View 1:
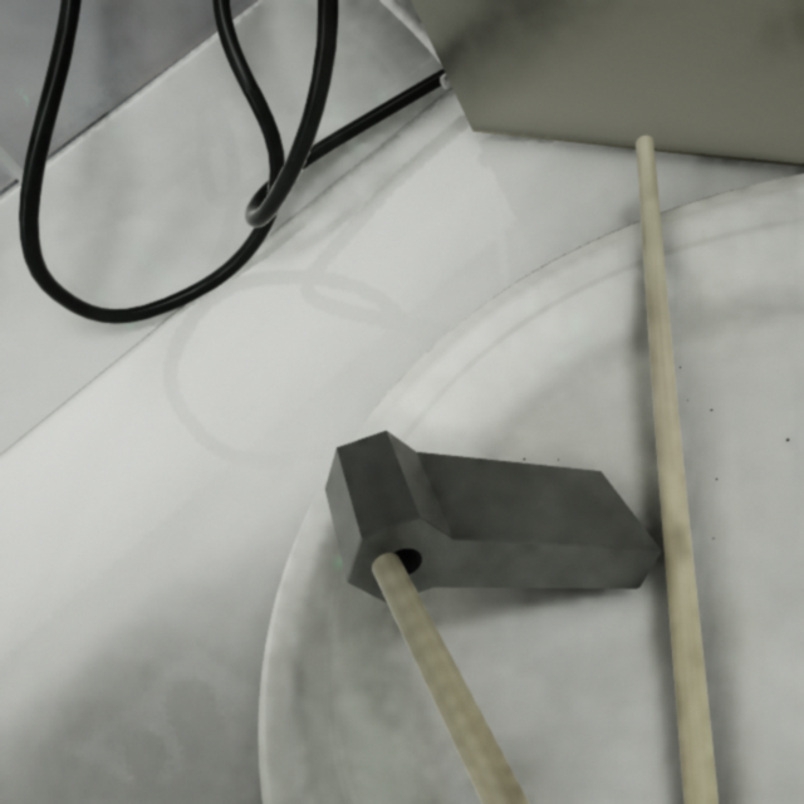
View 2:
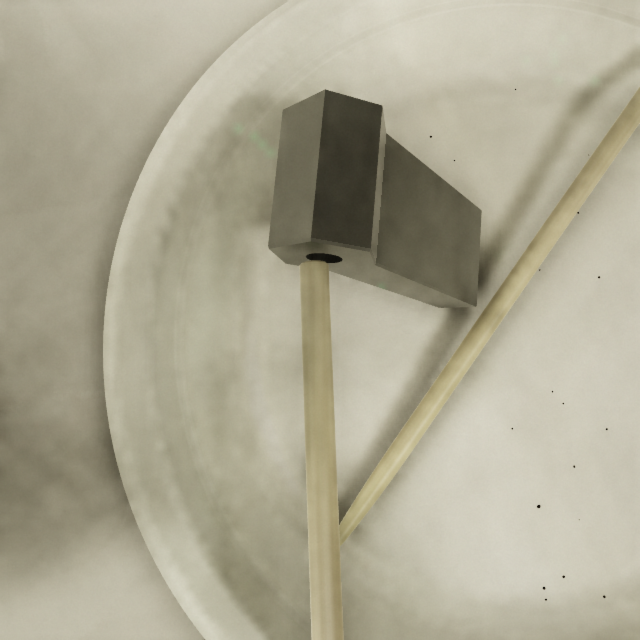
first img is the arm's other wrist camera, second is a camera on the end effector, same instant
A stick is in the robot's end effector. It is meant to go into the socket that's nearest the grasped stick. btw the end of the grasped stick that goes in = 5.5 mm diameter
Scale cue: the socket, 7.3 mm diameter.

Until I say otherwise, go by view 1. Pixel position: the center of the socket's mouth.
[403, 562]
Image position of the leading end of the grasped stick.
[385, 563]
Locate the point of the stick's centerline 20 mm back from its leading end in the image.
[424, 643]
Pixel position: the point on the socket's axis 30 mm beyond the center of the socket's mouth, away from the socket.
[449, 699]
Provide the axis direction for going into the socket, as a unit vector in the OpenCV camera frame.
[-0.24, -0.53, 0.81]
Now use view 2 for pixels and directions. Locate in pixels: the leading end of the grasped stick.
[313, 263]
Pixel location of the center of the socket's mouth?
[324, 258]
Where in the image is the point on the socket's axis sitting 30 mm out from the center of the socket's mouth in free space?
[309, 411]
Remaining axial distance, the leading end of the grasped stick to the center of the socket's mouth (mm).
2.4 mm
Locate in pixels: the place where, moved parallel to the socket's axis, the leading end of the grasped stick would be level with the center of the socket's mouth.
[315, 250]
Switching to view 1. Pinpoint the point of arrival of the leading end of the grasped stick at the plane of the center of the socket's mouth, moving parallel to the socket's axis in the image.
[382, 554]
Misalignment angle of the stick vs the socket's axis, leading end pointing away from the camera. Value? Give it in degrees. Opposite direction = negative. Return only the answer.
2
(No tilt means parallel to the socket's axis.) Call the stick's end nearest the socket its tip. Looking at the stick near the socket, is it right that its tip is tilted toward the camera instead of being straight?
No
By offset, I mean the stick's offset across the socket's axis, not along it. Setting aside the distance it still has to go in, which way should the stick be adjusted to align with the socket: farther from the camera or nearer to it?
Farther
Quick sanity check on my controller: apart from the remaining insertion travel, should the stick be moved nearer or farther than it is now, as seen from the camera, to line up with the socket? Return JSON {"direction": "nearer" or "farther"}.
{"direction": "farther"}
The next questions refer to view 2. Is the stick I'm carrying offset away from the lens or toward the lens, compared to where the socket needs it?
It's offset toward the lens.
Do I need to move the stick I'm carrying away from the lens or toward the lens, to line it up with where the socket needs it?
I need to move it away from the lens.
